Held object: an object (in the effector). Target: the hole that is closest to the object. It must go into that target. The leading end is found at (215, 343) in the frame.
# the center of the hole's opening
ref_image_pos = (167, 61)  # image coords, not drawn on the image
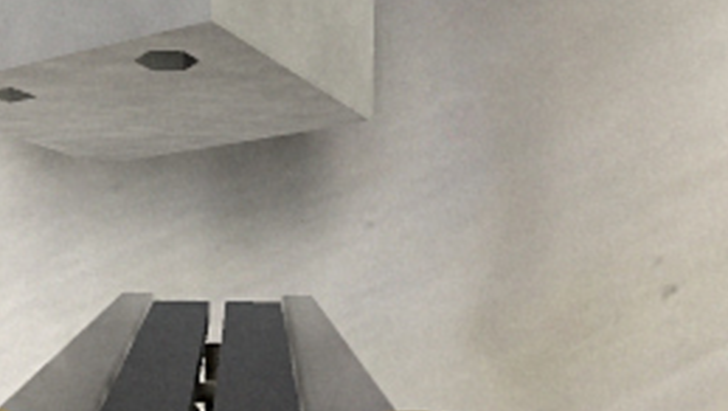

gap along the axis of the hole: 35 mm
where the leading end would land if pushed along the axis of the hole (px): (209, 66)
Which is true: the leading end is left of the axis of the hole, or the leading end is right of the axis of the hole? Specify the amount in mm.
right, 5 mm
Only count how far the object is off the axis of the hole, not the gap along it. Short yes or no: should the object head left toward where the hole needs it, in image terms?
Yes
